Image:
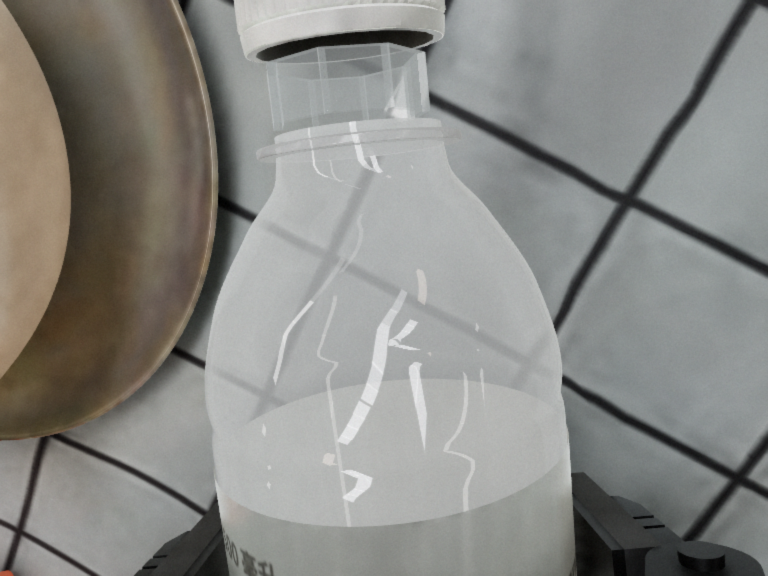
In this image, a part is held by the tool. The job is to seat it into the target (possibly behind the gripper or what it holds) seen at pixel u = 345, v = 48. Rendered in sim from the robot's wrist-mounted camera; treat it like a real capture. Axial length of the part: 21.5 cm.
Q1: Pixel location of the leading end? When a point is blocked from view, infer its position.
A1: [343, 64]

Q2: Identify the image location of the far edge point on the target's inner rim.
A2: [346, 59]

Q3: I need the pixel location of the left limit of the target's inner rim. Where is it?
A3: [256, 58]

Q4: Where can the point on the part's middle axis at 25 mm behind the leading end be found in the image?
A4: [361, 231]

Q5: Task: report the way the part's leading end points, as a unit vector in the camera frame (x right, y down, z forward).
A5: [-0.10, -0.98, -0.15]

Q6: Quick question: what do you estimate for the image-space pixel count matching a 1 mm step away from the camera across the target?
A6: 1.0

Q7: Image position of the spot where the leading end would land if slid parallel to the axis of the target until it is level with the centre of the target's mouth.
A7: [341, 50]

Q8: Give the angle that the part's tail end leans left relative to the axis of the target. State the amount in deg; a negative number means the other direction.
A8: 1

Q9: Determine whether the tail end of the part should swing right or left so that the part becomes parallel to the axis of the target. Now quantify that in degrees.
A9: Right, 1°

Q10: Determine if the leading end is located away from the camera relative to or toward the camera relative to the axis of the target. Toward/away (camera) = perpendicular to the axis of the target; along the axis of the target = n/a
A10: Away

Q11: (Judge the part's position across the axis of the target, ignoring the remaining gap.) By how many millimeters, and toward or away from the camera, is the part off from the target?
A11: 1.5 mm away from the camera.

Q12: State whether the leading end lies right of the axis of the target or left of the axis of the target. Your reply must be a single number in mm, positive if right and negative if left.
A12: -0.5

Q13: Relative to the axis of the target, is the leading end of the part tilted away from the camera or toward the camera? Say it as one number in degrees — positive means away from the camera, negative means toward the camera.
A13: 5

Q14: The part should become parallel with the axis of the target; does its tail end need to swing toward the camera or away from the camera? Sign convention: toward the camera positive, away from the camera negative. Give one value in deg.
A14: -5
